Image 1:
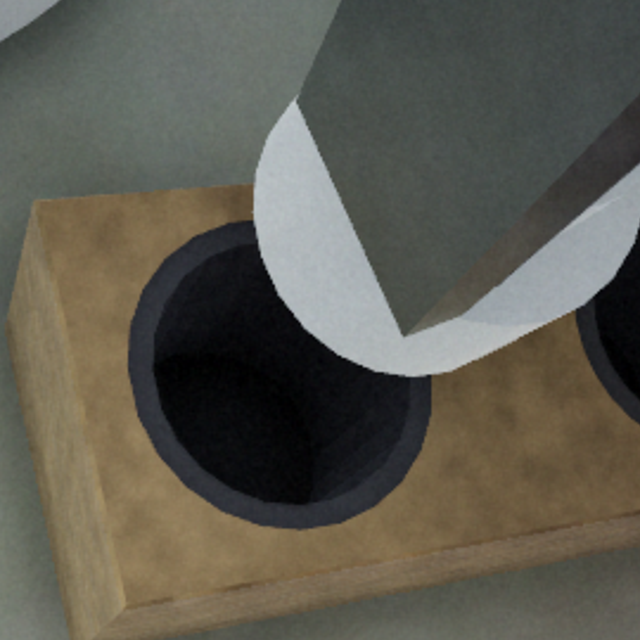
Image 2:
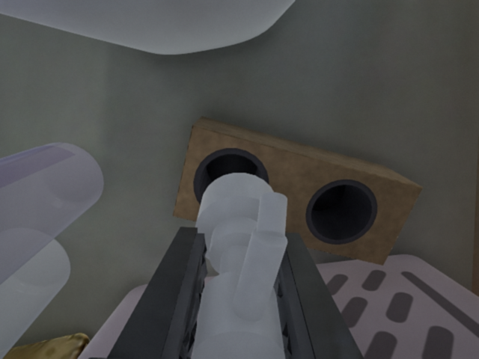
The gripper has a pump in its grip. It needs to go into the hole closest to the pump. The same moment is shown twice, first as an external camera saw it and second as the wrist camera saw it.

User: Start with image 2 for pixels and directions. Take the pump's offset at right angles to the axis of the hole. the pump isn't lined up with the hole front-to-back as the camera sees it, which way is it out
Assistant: forward, toward the camera
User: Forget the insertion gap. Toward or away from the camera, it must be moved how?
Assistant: Away from the camera
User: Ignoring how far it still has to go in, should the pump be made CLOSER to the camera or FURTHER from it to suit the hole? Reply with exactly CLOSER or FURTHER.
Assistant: FURTHER
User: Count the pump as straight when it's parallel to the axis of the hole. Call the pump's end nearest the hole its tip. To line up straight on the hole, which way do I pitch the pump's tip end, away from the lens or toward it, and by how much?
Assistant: Away from the lens, 5°
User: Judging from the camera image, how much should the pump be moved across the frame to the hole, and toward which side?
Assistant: 3 mm toward the left
